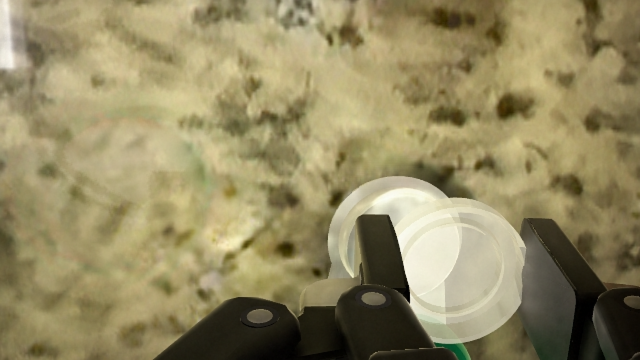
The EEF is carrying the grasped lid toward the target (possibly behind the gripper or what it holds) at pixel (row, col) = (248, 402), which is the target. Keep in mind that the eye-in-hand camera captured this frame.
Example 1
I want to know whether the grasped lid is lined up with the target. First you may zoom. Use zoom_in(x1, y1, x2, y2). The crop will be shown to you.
zoom_in(260, 30, 590, 360)
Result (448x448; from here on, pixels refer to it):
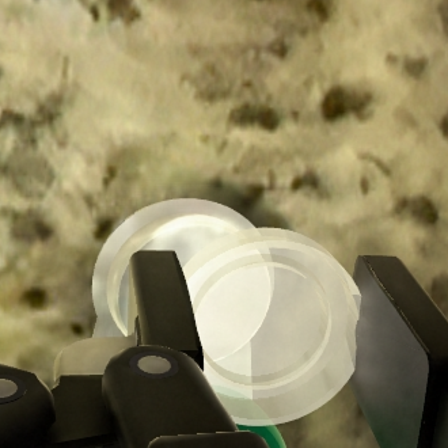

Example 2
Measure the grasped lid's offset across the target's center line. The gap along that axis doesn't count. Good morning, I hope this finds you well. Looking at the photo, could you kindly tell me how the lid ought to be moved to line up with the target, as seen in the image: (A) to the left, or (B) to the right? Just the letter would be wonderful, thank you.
A

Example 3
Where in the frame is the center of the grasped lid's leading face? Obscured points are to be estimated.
(257, 316)

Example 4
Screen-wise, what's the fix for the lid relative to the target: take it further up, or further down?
Take it further up on the screen.

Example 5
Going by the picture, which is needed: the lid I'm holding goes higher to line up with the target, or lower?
higher

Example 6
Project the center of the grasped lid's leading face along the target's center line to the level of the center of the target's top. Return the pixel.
(247, 306)

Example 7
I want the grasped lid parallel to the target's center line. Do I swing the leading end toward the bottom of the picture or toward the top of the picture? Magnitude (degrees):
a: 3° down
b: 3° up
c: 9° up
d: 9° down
d

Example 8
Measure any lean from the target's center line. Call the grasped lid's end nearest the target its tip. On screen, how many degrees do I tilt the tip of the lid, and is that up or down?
9°, down

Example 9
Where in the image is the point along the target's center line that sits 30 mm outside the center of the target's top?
(242, 353)

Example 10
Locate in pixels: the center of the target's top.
(193, 296)

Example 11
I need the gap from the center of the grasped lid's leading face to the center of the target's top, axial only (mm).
6.1
